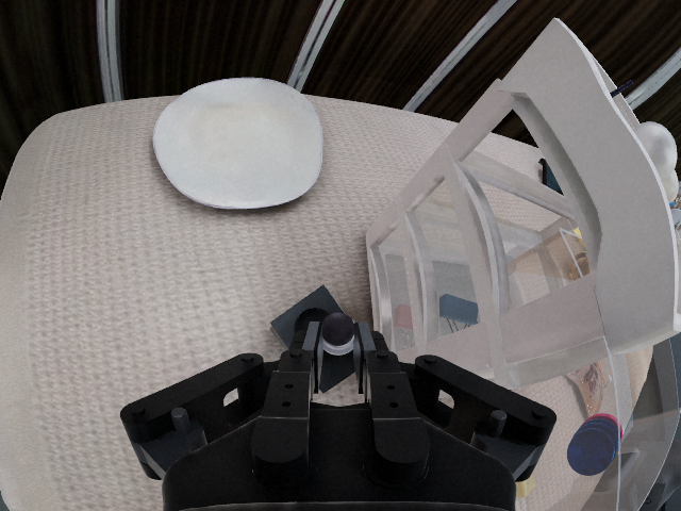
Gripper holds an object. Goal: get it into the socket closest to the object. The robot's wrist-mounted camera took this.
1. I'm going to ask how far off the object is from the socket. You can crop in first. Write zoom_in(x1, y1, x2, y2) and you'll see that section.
zoom_in(270, 270, 410, 410)
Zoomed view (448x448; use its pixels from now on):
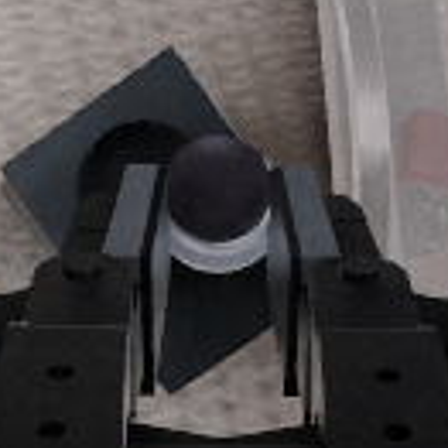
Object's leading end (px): (218, 208)
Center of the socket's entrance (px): (144, 189)
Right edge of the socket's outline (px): (213, 190)
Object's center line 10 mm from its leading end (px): (219, 197)
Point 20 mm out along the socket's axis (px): (136, 205)
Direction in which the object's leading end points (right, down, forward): [-0.02, 0.45, 0.89]
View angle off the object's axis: 11°

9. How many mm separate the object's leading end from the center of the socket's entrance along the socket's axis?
Can't tell exactly from nearly end-on: probably 7 to 26 mm. A look from the side would settle it.
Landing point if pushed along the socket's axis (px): (218, 200)
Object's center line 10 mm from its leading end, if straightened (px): (219, 218)

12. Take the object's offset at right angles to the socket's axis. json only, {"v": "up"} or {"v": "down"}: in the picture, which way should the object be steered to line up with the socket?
{"v": "up"}

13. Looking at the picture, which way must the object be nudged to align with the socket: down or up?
Up

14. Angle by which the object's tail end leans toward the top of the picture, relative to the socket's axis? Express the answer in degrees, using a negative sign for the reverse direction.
+20

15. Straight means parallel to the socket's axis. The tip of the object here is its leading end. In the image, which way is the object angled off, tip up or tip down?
Tip down
